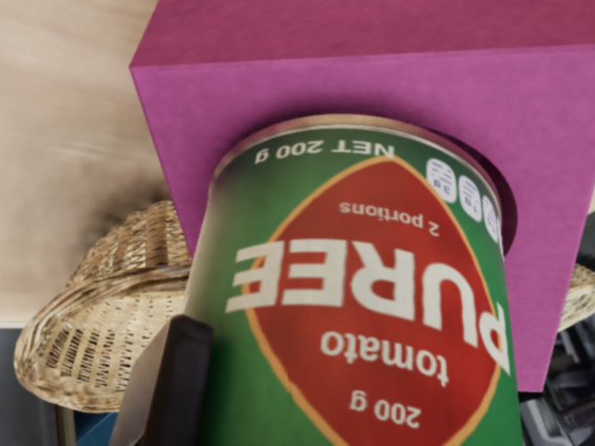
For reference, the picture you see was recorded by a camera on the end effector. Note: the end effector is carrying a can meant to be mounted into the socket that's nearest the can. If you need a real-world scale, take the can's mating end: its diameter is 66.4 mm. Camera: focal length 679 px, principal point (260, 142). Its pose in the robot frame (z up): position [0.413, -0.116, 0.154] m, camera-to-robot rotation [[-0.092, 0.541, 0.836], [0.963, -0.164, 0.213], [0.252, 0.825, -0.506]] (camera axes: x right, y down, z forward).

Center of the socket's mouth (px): (367, 228)
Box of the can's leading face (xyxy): [209, 113, 501, 291]
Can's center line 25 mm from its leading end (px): (342, 311)
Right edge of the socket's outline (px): (515, 233)
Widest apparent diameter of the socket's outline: 290 px
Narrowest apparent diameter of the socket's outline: 191 px
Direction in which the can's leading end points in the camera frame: [0.15, -0.73, 0.67]
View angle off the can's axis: 53 degrees
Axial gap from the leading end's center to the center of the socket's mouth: 4.4 mm
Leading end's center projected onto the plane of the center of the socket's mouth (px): (350, 201)
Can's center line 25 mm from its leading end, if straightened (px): (347, 305)
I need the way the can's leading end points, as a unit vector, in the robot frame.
[0.15, 0.40, -0.90]
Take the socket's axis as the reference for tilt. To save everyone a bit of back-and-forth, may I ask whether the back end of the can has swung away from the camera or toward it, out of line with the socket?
Away
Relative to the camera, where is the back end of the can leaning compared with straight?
Away from the camera
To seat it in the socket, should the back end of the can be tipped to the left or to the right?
right
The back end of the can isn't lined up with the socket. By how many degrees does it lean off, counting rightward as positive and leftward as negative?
-2°
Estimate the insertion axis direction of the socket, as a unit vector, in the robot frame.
[0.24, 0.38, -0.89]
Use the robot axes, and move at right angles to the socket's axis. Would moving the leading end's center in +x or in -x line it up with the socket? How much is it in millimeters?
8.1 mm +x
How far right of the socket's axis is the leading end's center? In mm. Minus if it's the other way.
-4.2
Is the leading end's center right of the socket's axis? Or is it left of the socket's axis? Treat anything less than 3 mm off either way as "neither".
Left
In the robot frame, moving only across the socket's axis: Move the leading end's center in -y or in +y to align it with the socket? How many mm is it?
4.8 mm +y
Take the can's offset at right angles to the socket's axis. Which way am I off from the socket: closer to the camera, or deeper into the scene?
Closer to the camera.
